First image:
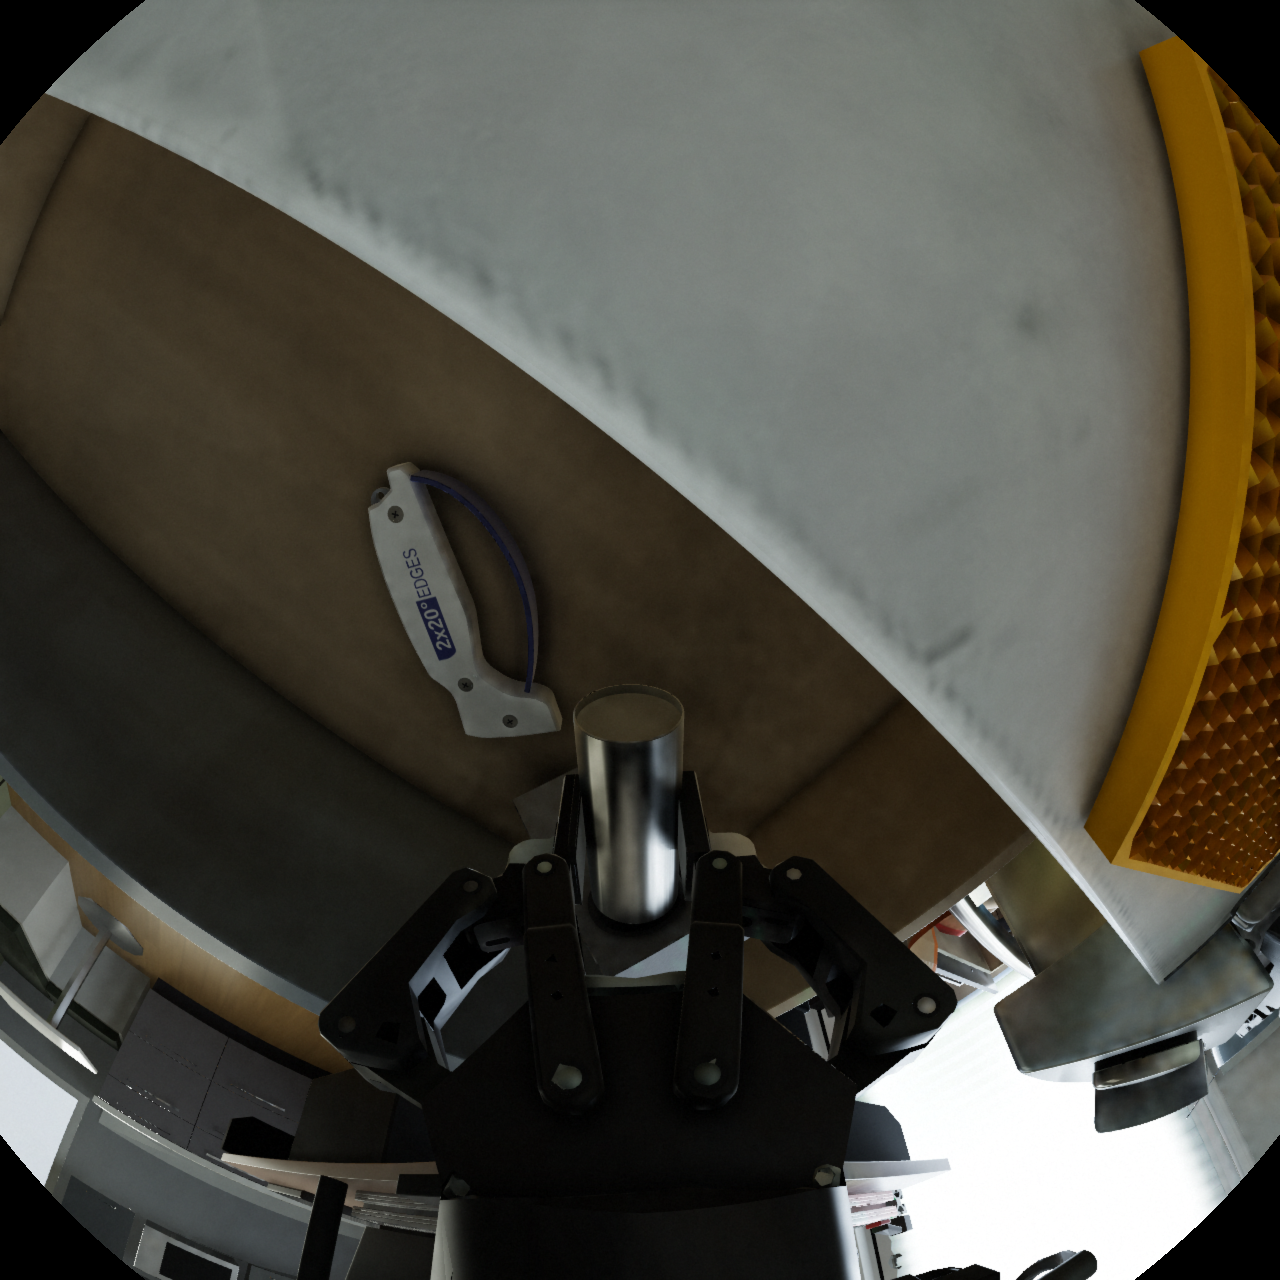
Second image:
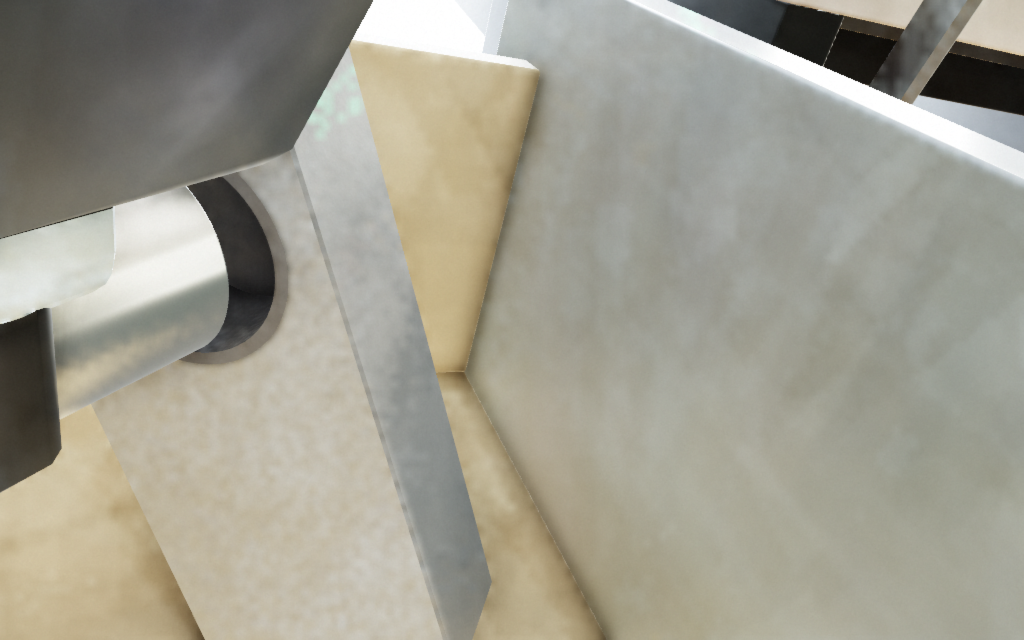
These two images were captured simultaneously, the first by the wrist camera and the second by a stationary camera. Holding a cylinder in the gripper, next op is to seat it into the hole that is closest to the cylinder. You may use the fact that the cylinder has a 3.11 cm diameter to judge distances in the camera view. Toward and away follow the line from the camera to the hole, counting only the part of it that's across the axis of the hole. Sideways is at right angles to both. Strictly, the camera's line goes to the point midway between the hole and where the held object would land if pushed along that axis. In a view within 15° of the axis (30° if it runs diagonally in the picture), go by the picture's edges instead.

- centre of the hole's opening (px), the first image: [637, 894]
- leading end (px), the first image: [634, 890]
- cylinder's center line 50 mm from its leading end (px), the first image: [631, 786]
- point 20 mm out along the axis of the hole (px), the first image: [622, 860]
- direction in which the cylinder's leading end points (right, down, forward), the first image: [0.02, 0.91, 0.42]
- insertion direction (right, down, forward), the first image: [0.26, 0.87, 0.43]
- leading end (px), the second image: [150, 254]
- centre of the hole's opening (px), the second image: [173, 255]
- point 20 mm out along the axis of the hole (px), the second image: [80, 310]
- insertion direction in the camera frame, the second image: [0.23, -0.44, 0.87]
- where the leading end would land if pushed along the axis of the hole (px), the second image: [171, 242]
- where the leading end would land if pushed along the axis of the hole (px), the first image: [638, 898]

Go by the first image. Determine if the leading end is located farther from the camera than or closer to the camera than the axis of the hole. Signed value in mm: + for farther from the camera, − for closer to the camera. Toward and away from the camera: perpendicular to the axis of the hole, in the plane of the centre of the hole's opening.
-2.1

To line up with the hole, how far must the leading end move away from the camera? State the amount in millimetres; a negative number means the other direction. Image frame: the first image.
2.1

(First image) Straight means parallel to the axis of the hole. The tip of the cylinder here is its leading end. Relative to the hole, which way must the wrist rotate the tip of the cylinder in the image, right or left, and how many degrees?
Right, 13.6 degrees

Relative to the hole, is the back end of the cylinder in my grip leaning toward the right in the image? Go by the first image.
Yes
